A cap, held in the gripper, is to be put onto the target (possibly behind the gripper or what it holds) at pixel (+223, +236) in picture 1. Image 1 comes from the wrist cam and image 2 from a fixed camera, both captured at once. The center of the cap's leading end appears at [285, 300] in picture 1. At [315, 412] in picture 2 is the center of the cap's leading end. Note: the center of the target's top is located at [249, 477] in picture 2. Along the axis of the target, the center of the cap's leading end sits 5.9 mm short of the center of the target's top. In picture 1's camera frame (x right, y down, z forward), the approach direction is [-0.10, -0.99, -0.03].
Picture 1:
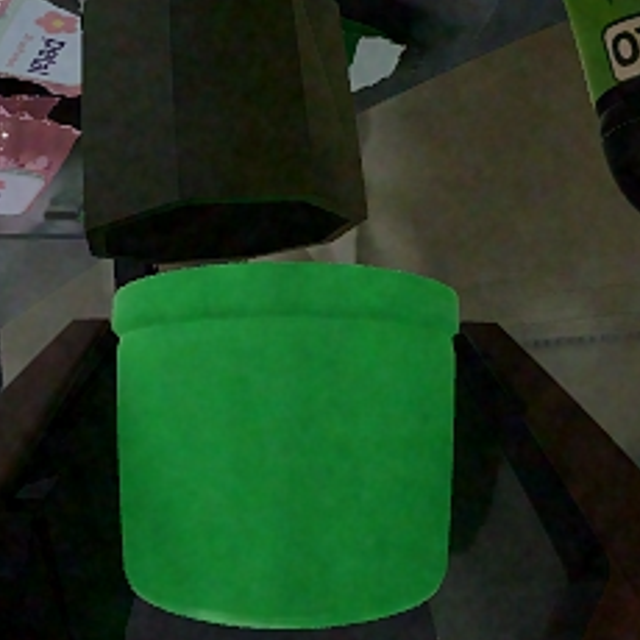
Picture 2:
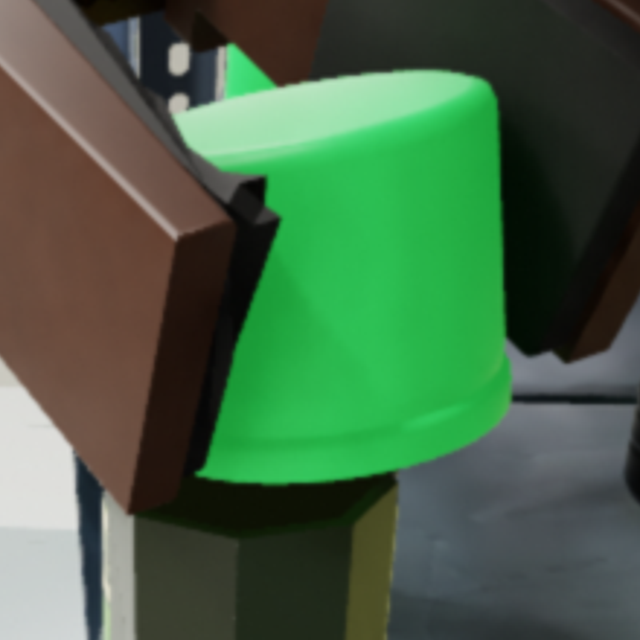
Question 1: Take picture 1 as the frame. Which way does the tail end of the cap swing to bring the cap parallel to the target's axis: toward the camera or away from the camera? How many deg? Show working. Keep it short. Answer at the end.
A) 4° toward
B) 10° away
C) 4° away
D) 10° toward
If it were straight, the cap would be seen about 84° from end-on
It's seen about 80° from end-on
Its tail end leans 84 - 80 = 4° toward the camera, so its leading end points away from the camera
=> C
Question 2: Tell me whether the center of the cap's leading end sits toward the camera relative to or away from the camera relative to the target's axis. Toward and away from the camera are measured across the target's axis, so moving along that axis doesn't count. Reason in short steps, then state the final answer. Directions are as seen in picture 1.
Picture 1: leading end at [285, 300], target at [223, 236]
Picture 2: leading end at [315, 412], target at [249, 477]
Let g be the gap along the axis, d the offset away from picture 1's camera, and s the offset to the right in picture 1
s ≈ 4.8 mm
In picture 1 it looks 6.2 mm out along the axis: 0.98 g + 0.22 d - 0.01 s = 6.2
In picture 2 it looks 5.7 mm out along the axis: 0.92 g - 0.34 d + 0.22 s = 5.7
Solving: g = 5.9 mm, d = 2.2 mm
=> Away
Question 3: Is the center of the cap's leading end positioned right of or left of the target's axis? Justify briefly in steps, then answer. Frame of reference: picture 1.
Leading end at [285, 300], target at [223, 236]
Gap along the axis ≈ 5.9 mm
Pushed straight on, it lands at [279, 236]
Its miss has a component of 55.1 px right
Scale that way ≈ 11.35 px/mm
Offset = 55.1 / 11.35 = 4.9 mm
=> Right
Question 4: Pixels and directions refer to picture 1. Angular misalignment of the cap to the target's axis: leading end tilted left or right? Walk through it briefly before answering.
Leading end at [285, 300]
20 mm back along its center line: [285, 525]
If it were straight, that would be at [307, 521]
The difference has a component of 22.4 px left
At about 11.12 px/mm, that's 22.4 / 11.12 = 2.0 mm
Its tail end leans asin(2.0 / 20) = 6° that way, so its leading end points right
=> Right
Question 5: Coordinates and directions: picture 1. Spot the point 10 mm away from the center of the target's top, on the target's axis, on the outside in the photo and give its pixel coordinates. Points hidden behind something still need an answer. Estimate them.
[234, 351]
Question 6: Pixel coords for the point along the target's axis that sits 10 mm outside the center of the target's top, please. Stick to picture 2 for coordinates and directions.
[253, 369]
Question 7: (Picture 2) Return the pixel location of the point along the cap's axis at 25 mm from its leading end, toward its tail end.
[294, 111]
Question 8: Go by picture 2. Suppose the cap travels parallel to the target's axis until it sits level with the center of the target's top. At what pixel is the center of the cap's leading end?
[311, 474]
